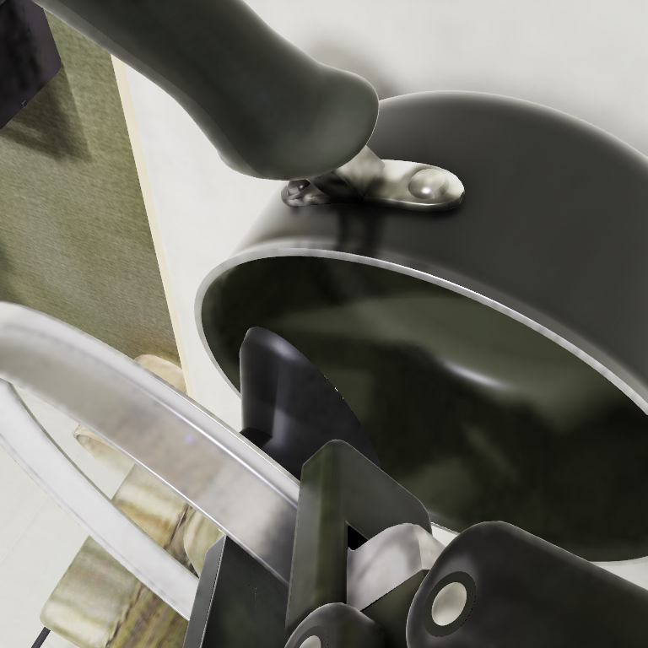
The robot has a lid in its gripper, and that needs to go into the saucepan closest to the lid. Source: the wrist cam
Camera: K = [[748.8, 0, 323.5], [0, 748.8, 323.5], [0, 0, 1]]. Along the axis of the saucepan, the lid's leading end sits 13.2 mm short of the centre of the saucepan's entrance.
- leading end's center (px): [320, 410]
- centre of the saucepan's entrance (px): [418, 432]
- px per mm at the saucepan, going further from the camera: 1.4
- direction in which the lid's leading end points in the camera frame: [0.57, -0.67, 0.47]
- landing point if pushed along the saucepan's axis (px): [342, 370]

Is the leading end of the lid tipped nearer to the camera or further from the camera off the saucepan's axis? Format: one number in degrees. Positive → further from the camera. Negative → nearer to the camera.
2

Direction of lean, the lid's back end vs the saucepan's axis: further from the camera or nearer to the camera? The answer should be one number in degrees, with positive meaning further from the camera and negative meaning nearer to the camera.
-2

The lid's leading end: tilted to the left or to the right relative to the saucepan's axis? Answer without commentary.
right

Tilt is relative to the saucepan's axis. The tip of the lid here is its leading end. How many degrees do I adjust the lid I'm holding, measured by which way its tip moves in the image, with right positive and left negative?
-9°

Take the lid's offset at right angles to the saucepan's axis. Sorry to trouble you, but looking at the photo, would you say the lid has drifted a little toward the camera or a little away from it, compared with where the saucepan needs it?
toward
